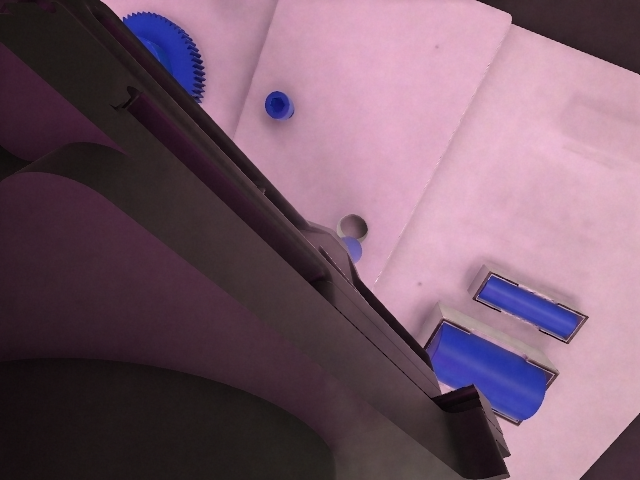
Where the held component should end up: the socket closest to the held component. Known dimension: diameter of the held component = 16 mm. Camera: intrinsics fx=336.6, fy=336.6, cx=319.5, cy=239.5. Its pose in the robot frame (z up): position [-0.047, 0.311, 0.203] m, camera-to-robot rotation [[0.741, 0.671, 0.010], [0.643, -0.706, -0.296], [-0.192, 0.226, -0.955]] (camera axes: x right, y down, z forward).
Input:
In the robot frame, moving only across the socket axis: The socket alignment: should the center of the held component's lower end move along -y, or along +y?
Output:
+y

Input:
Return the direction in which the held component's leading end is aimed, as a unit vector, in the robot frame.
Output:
[0.23, 0.01, -0.97]

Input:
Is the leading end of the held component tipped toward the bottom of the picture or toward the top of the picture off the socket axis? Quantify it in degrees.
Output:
Unclear from this view: somewhere between 13° up and 24° down. A closer look or another angle would help.

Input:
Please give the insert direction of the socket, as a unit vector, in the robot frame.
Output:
[0.00, 0.00, -1.00]

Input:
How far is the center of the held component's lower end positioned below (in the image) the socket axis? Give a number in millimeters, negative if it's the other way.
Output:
10.7

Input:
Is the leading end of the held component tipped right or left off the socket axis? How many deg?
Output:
Unclear from this view: probably between 4° right and 40° right. A closer look or another angle would help.

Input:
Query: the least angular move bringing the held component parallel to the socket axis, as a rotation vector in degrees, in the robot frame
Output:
[0, 13, 0]

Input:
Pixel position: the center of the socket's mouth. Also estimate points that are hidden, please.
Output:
(352, 229)

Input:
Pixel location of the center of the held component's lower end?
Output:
(348, 250)

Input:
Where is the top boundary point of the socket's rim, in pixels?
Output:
(352, 214)

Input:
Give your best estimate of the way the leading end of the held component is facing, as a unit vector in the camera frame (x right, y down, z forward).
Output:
[0.36, -0.07, 0.93]

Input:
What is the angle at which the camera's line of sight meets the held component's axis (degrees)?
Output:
17°

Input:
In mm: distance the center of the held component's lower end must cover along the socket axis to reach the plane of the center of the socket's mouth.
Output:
Can't tell exactly from nearly end-on: roughly 0 to 19 mm. A side view would settle it.

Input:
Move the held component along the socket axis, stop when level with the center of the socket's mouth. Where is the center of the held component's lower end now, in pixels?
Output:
(349, 248)
